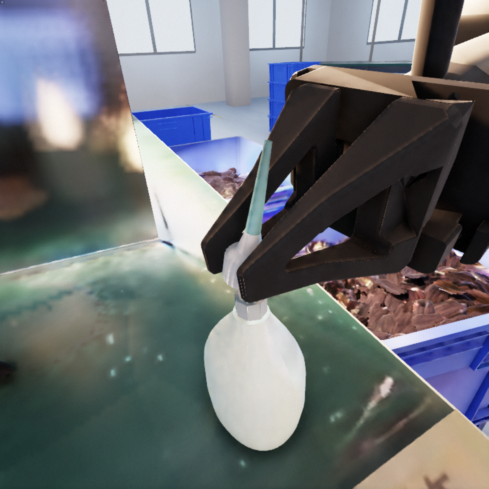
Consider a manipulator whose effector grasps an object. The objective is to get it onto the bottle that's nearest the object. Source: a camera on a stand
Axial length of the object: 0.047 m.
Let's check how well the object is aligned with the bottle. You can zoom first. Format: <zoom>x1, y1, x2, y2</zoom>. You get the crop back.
<zoom>160, 160, 350, 350</zoom>
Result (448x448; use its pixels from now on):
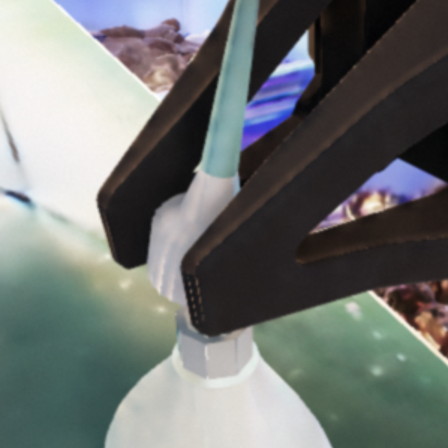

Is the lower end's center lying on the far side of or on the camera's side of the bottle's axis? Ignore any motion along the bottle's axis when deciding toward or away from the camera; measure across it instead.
camera's side

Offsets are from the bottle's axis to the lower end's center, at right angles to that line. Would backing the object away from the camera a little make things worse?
No

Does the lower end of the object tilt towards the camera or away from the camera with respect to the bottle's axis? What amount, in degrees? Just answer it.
towards, 1°

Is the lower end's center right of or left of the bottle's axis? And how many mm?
left, 2 mm

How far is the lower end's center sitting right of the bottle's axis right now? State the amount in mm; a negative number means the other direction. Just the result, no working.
-2

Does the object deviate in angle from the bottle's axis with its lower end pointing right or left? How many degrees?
left, 10°

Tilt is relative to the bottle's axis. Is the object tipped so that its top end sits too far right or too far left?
right
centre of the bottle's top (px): [213, 316]
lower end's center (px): [200, 276]
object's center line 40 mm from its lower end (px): [245, 13]
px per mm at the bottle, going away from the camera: 4.2
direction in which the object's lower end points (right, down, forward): [-0.13, 0.85, 0.51]
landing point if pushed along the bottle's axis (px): [203, 324]
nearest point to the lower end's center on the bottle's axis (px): [211, 268]
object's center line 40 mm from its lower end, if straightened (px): [187, 12]
